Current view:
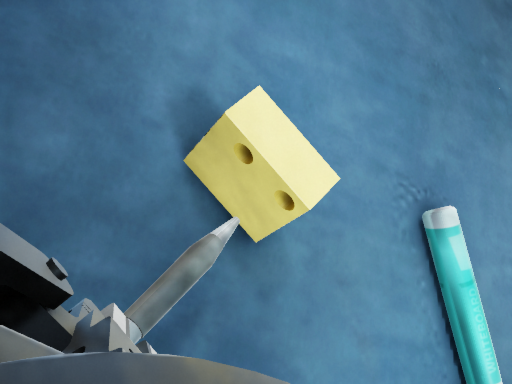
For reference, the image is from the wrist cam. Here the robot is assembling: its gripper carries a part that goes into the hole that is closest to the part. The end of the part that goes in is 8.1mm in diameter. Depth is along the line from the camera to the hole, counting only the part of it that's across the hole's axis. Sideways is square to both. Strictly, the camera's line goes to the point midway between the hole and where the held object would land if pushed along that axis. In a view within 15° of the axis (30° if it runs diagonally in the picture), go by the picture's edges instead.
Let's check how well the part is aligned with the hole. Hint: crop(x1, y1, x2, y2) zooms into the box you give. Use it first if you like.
crop(150, 110, 330, 290)
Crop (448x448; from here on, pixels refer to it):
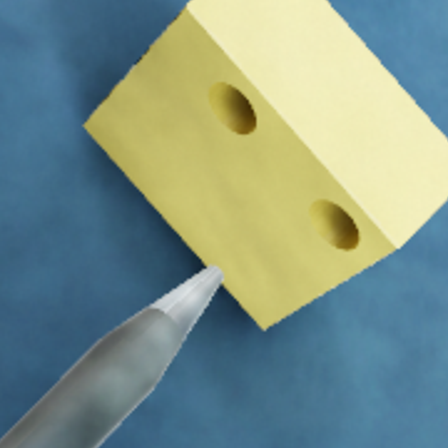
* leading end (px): (215, 273)
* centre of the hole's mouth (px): (334, 225)
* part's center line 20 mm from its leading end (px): (130, 359)
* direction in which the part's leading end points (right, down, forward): [0.55, -0.55, 0.63]
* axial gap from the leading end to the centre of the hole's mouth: 22 mm
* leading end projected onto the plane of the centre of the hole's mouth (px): (308, 185)
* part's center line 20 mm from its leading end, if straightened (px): (122, 361)

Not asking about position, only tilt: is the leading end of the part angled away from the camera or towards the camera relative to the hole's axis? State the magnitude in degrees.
6 deg away

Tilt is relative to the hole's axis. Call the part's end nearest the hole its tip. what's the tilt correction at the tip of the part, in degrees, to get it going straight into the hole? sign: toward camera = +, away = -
+6°
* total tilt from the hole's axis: 6 deg
